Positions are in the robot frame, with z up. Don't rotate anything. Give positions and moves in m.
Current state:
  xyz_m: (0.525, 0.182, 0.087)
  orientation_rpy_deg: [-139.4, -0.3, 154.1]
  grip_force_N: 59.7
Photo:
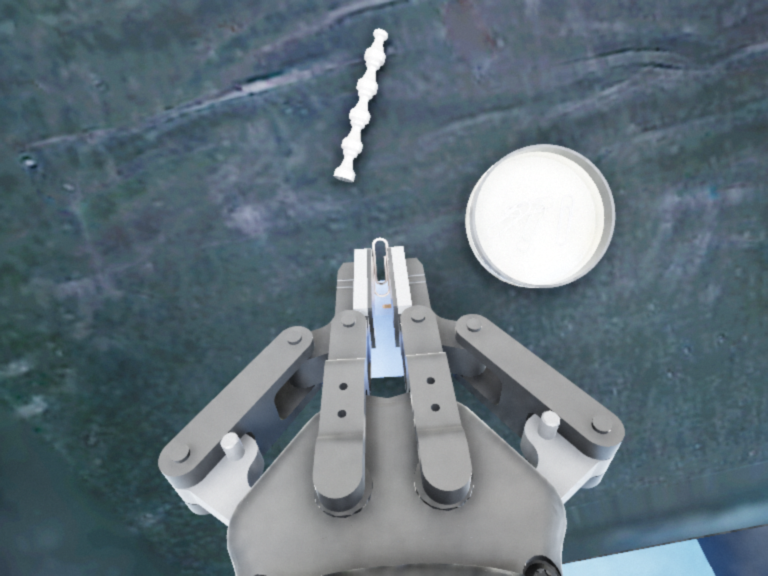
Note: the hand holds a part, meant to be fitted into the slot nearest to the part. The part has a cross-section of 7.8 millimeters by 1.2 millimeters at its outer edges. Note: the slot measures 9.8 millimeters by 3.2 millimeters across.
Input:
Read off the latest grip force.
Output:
59.7 N
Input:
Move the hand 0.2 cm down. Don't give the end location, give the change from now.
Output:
(0.000, 0.000, -0.002)
